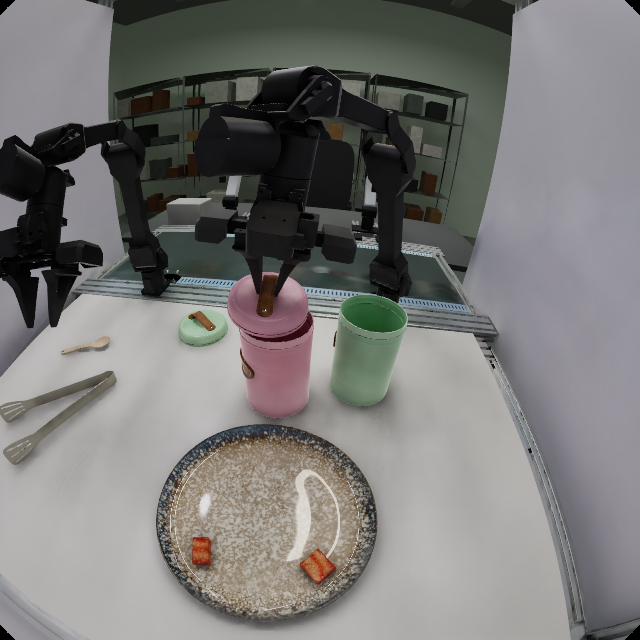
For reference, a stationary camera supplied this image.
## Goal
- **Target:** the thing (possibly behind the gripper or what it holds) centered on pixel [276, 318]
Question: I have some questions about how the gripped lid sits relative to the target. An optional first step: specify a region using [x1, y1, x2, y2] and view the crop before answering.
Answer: [210, 190, 390, 370]
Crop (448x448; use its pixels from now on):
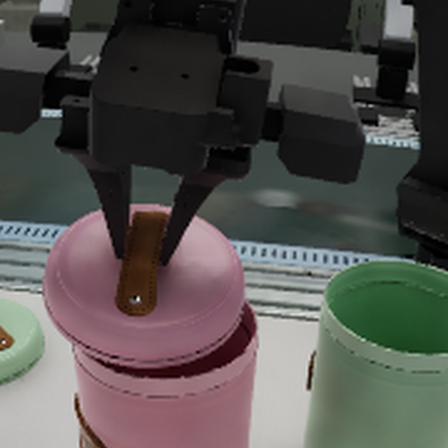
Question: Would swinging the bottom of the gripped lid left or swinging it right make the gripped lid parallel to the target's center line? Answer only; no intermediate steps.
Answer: Right
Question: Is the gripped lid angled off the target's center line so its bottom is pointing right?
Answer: No
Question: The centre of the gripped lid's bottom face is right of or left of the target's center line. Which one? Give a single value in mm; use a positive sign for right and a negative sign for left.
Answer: -11.4
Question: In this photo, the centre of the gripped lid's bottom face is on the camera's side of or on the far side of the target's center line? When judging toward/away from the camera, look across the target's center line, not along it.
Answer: Far side
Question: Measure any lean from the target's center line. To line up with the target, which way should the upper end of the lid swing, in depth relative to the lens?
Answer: Away from the lens
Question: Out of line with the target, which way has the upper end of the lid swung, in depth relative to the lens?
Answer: Toward the lens
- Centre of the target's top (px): (164, 320)
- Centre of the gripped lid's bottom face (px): (143, 290)
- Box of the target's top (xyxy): [71, 271, 258, 380]
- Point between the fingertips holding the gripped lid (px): (145, 258)
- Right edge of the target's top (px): (257, 318)
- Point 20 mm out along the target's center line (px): (164, 290)
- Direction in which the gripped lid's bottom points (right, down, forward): [-0.18, 0.68, 0.71]
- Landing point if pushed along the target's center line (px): (144, 311)
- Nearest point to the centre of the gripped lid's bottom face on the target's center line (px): (164, 298)
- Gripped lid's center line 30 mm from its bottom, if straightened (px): (143, 242)
